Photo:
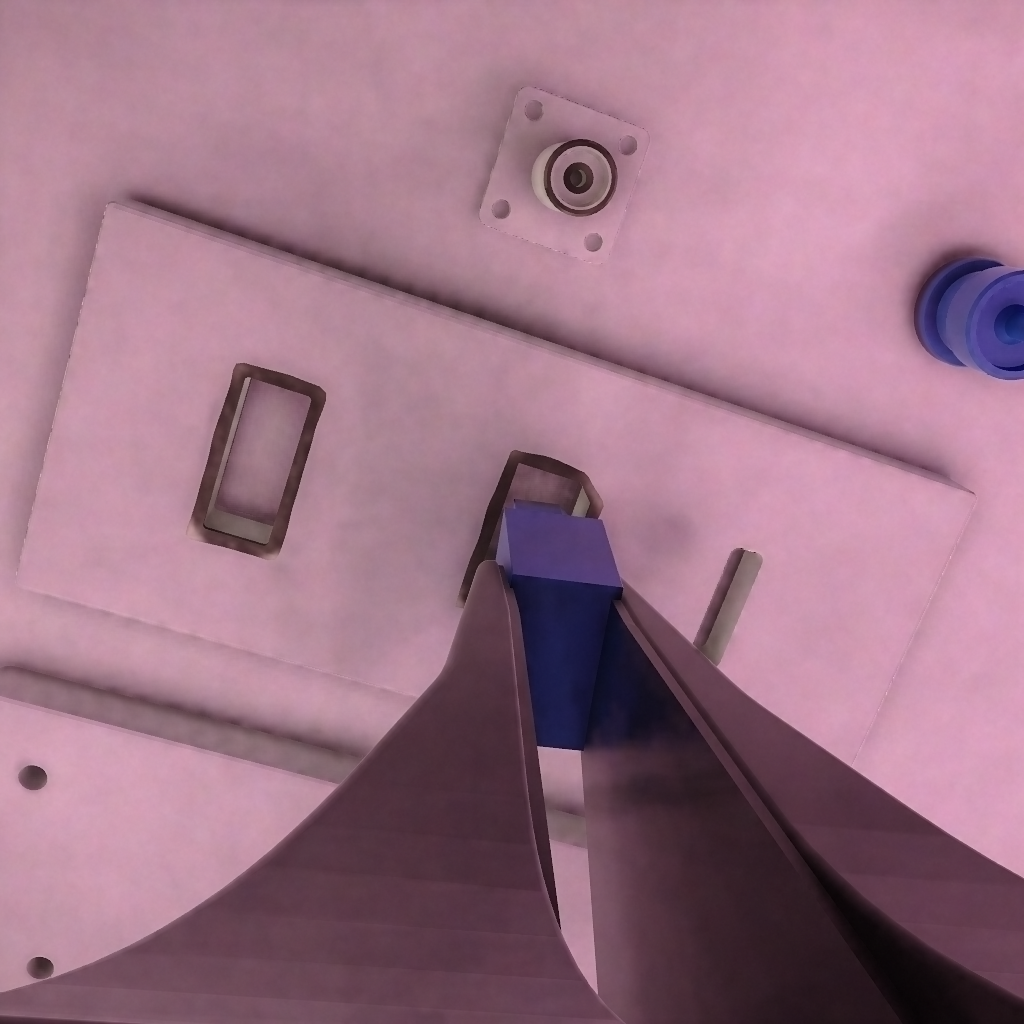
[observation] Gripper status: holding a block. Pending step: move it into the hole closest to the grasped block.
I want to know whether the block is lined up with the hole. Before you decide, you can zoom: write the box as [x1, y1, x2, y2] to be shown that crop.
[360, 420, 650, 710]
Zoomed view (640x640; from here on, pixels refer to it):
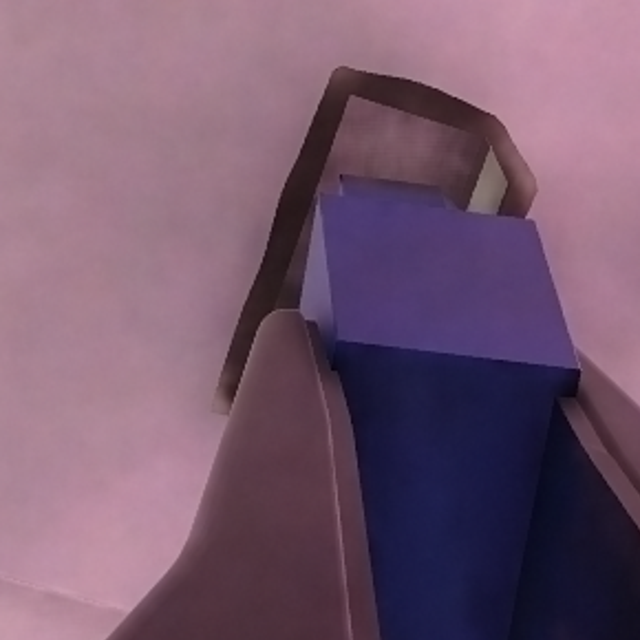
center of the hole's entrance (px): (382, 273)
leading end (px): (384, 311)
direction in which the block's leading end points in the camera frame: [-0.05, -0.40, 0.92]
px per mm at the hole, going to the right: 16.9
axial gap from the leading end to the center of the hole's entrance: 1.6 mm
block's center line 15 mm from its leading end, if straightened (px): (412, 405)
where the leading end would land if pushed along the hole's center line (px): (381, 302)
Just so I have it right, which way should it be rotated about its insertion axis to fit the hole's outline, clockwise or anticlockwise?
Clockwise
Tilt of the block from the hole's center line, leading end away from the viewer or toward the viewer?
toward
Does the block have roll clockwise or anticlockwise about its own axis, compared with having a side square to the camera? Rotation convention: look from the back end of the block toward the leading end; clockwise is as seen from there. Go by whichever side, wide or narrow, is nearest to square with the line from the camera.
clockwise
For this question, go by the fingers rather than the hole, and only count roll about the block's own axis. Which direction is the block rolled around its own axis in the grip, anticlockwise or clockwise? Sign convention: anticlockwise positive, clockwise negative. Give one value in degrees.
-1
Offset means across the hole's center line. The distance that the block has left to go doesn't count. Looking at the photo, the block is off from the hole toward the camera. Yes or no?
No
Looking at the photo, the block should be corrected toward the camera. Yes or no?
Yes
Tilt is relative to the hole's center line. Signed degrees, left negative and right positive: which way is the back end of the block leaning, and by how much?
-3°
